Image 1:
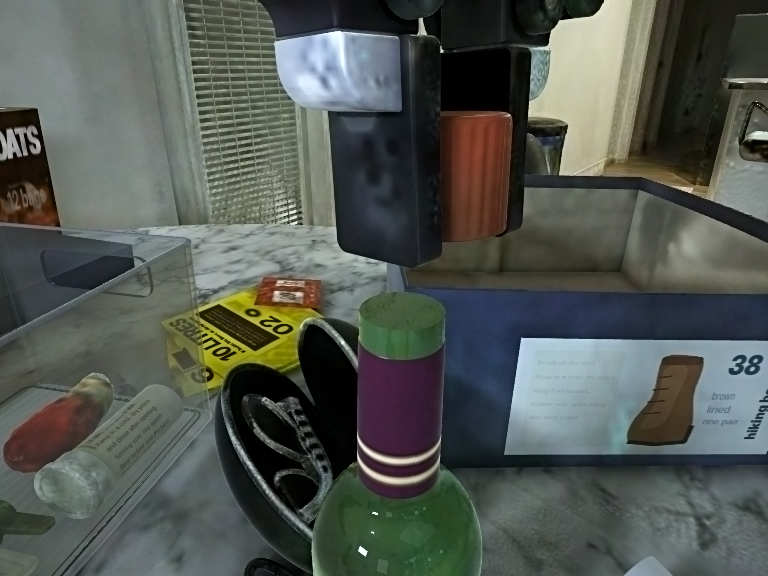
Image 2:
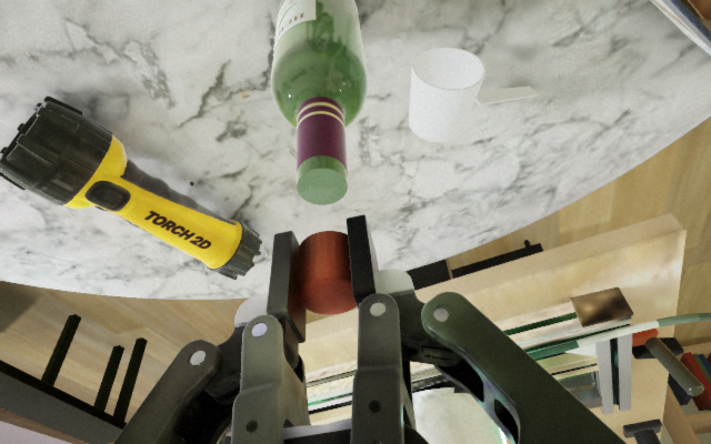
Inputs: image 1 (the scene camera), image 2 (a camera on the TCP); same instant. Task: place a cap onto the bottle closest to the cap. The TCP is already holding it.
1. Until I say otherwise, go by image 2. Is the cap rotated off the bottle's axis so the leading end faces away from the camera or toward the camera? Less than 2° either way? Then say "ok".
Away
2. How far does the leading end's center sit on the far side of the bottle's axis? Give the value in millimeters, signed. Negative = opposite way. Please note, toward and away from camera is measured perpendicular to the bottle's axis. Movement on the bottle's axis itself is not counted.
12.2
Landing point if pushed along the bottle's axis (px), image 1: (439,328)
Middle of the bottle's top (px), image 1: (402,309)
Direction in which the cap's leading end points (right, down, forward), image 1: [0.02, 0.94, 0.35]
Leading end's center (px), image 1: (445,226)
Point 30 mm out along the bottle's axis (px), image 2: (323,245)
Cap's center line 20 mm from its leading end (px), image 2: (330,293)
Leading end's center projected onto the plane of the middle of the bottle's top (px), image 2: (327,208)
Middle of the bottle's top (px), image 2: (322,187)
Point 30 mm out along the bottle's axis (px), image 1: (405,183)
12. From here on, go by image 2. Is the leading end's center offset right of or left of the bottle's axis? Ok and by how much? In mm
Right, 1.9 mm
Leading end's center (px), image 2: (329,251)
